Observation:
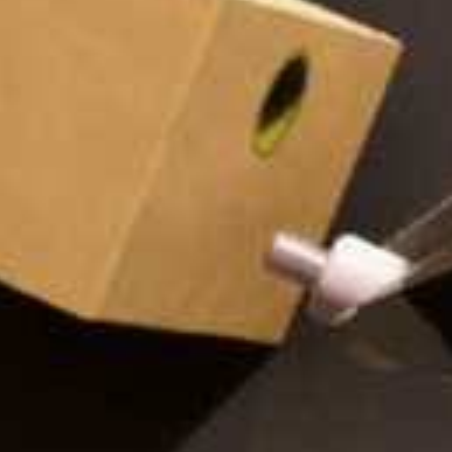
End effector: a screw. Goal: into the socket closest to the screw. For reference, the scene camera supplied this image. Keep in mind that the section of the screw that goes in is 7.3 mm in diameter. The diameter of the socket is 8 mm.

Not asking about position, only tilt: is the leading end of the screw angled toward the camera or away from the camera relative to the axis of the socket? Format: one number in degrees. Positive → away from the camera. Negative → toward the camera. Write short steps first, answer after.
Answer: If it were straight, the screw would be seen about 71° from end-on
It's seen about 84° from end-on
Its back end leans 84 - 71 = 13° away from the camera, so its leading end points toward the camera
Final answer: -13

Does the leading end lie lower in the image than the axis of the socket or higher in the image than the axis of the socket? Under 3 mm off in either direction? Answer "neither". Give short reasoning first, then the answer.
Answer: Leading end at (267, 247), socket at (282, 102)
Gap along the axis ≈ 4.0 mm
Pushed straight in, it lands at (224, 228)
Its miss has a component of 138.4 px down in the image
Scale that way ≈ 12.47 px/mm
Offset = 138.4 / 12.47 = 11.1 mm
Final answer: Lower

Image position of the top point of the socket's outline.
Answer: (302, 56)

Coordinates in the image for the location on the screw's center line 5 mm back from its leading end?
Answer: (324, 273)

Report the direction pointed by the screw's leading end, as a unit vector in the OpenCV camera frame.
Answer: [-0.91, -0.40, 0.14]

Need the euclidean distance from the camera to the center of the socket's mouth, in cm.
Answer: 51.6 cm

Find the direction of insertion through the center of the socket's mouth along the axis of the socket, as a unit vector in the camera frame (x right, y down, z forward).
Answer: [-0.86, -0.36, 0.35]

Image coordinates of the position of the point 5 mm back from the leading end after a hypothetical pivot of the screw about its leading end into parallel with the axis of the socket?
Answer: (321, 271)
